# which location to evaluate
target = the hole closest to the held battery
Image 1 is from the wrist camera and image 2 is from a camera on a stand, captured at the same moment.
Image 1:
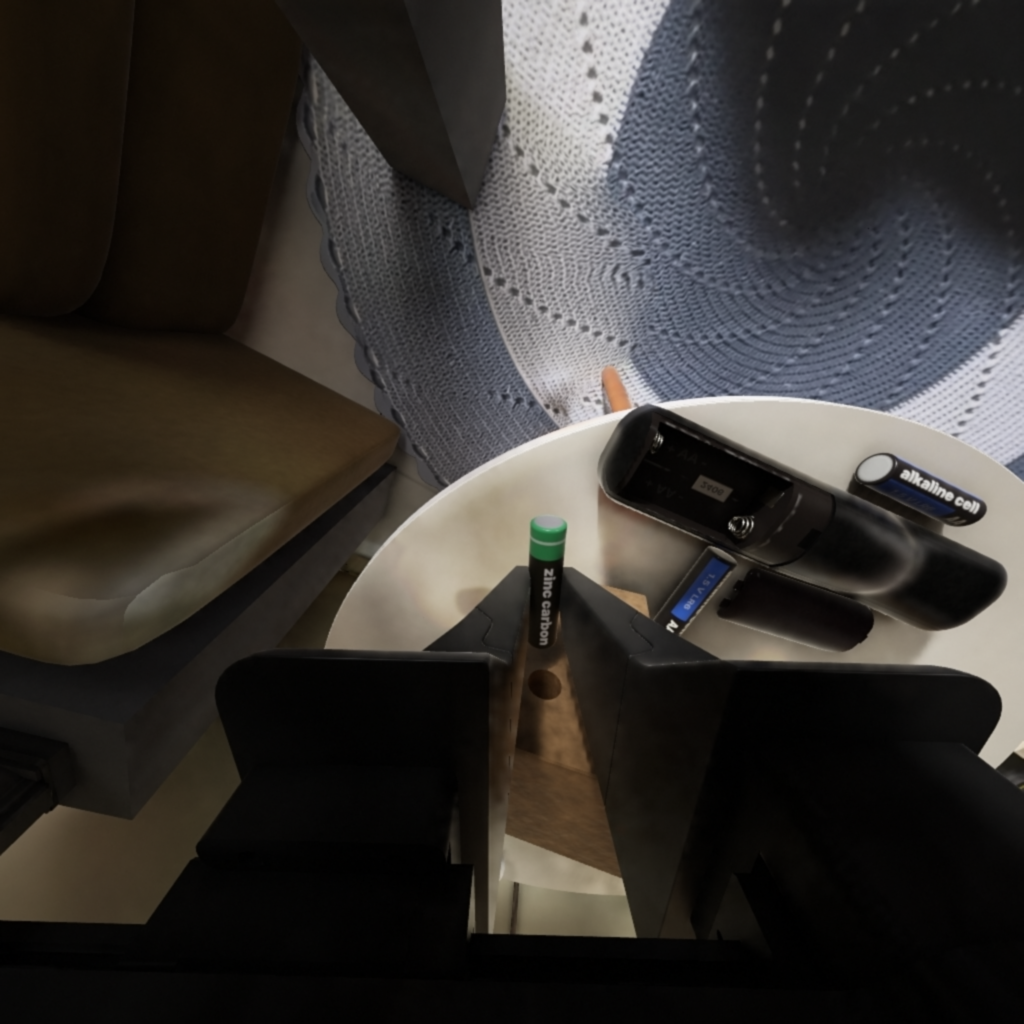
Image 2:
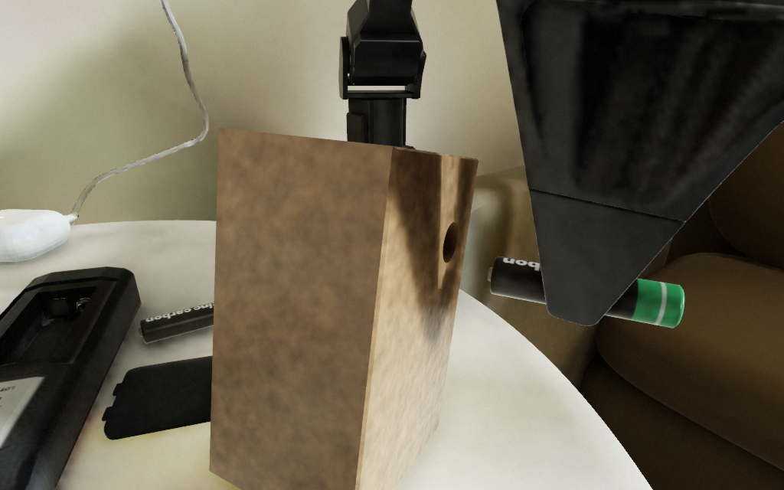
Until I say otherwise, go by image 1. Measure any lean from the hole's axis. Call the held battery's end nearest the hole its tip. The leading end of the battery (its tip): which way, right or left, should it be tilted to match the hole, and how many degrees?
Left, 6°

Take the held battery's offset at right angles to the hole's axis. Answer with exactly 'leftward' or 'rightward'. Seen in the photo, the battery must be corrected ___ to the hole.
rightward

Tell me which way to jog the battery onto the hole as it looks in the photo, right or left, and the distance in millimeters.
Right, 4 millimeters

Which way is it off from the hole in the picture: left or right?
Left

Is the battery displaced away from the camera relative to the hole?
Yes

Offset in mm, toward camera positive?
-7 mm

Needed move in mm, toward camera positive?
7 mm
